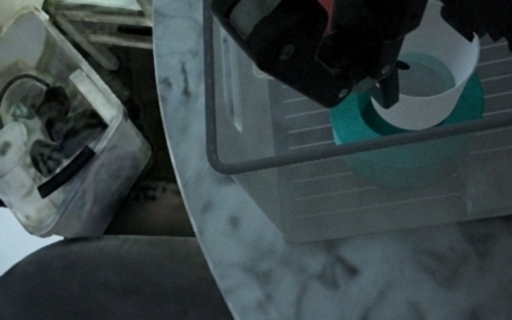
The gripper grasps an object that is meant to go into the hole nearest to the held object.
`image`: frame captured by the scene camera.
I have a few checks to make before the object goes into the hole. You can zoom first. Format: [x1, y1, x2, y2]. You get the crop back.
[312, 0, 512, 200]
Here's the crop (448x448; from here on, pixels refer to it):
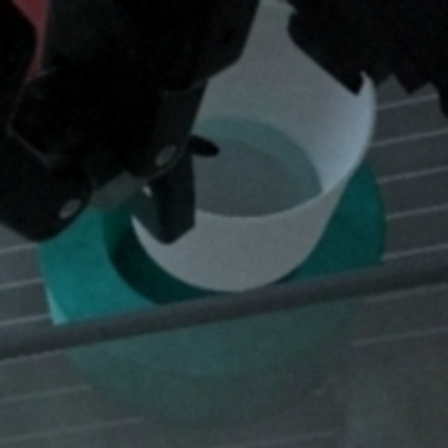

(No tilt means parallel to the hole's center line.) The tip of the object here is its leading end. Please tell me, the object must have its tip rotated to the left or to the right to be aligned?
To the right.

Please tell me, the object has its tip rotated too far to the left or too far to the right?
Too far to the left.

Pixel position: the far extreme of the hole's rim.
[210, 137]

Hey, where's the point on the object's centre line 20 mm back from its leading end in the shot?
[234, 167]

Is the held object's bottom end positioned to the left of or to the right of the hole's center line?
right

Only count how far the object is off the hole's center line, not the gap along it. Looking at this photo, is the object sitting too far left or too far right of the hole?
It's sitting too far right.

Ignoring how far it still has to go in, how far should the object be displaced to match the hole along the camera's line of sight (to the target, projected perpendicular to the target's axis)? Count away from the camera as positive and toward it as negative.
-4 mm

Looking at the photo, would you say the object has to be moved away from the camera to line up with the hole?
No

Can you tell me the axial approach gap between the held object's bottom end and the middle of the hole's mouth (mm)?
3

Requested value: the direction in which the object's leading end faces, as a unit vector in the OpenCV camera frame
[0.22, 0.24, 0.95]

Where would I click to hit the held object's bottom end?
[227, 202]

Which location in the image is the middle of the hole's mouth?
[204, 223]

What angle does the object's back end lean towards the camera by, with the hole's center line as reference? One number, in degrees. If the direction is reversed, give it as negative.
8

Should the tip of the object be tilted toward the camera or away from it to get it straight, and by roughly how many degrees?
Toward the camera, 8°

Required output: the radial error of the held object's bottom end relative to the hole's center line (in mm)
6
